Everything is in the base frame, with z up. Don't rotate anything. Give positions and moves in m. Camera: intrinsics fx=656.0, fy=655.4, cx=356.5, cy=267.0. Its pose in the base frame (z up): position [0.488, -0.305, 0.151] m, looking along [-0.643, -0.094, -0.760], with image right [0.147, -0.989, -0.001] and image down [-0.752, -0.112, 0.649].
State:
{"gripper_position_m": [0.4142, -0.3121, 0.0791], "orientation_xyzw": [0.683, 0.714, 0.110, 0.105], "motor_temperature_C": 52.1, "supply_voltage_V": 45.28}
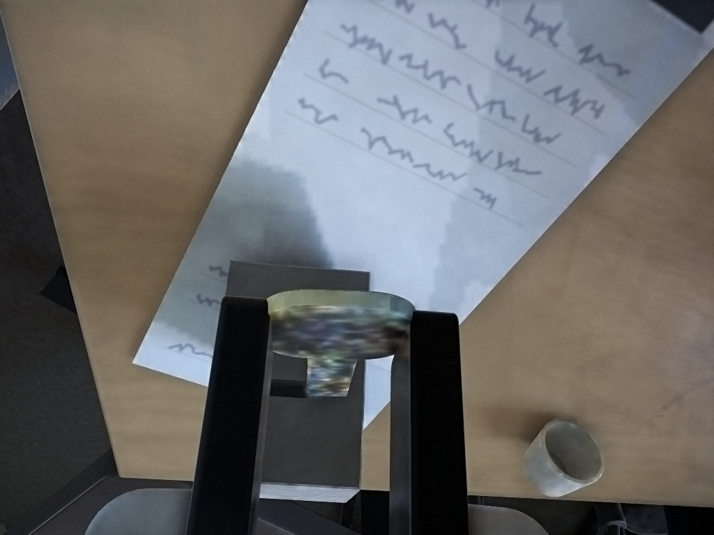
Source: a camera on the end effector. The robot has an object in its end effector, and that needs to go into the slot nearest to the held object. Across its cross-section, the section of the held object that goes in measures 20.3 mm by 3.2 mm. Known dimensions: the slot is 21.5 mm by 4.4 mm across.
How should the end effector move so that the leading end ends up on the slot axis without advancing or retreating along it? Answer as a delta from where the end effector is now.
[0.0020, 0.0110, -0.0051]
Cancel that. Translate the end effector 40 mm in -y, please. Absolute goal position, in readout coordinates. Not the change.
[0.4142, -0.3521, 0.0791]
